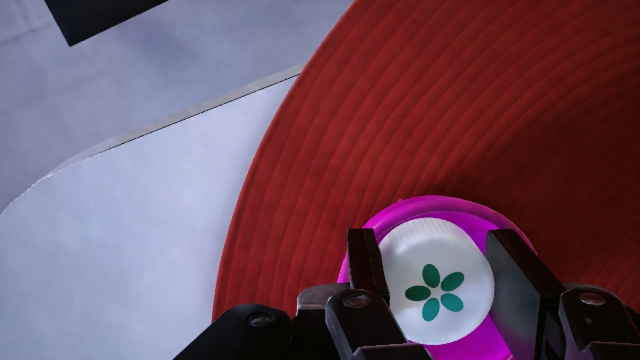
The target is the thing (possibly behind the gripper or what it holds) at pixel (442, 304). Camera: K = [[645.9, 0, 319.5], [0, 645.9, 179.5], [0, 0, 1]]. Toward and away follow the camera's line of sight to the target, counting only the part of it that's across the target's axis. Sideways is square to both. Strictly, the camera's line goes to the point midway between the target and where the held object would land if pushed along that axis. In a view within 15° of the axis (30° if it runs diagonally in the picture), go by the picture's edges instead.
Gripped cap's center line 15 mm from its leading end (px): (436, 291)
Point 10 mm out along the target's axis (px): (450, 319)
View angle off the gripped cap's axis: 23.8°
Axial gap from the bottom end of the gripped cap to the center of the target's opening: 1.8 mm
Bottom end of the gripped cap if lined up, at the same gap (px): (443, 307)
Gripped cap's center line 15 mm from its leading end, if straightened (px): (437, 289)
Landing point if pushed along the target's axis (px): (423, 266)
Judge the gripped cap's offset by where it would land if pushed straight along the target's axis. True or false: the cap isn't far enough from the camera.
True
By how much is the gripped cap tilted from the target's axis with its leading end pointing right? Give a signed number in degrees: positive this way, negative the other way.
1.4
